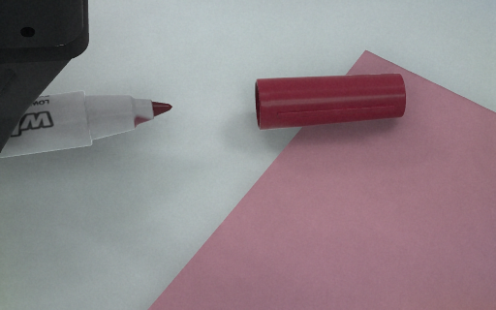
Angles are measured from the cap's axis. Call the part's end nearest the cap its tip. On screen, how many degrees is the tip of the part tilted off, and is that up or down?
4°, up

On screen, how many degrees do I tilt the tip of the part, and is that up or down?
4°, down

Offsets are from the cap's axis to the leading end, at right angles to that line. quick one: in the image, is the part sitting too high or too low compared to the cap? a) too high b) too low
a

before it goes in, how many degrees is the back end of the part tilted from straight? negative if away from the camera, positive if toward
+5°

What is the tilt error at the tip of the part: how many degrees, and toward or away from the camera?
5° away from the camera
